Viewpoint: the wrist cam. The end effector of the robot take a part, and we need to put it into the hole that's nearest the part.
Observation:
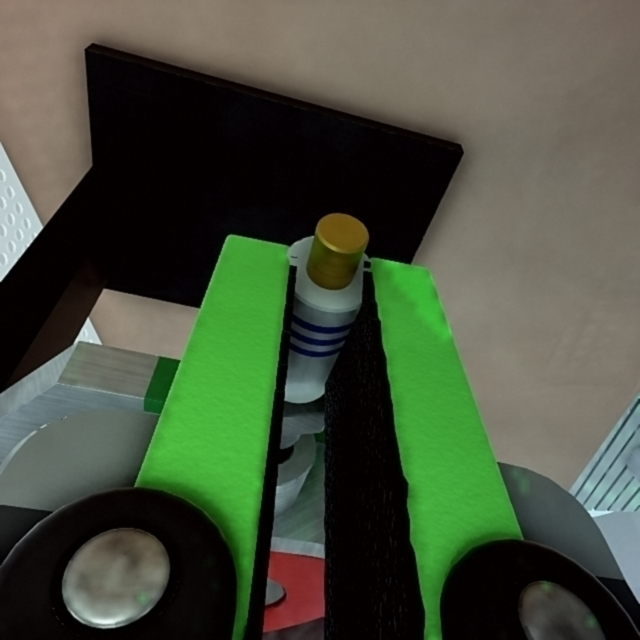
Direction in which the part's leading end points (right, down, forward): [-0.19, 0.55, 0.82]
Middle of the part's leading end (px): (277, 426)
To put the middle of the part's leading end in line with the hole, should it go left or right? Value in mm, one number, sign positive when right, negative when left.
-0.4
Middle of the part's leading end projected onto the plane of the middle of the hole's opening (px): (272, 440)
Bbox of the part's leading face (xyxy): [253, 403, 301, 449]
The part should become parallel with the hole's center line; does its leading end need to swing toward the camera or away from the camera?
Toward
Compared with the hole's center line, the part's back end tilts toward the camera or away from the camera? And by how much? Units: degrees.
Toward, 13.1°
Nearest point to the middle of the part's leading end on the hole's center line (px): (275, 426)
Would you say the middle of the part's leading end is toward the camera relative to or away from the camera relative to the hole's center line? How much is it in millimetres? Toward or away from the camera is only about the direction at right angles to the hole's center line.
Away, 0.3 mm
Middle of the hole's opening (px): (270, 441)
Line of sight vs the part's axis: 22.5°
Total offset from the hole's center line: 0.5 mm
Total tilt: 13.1°
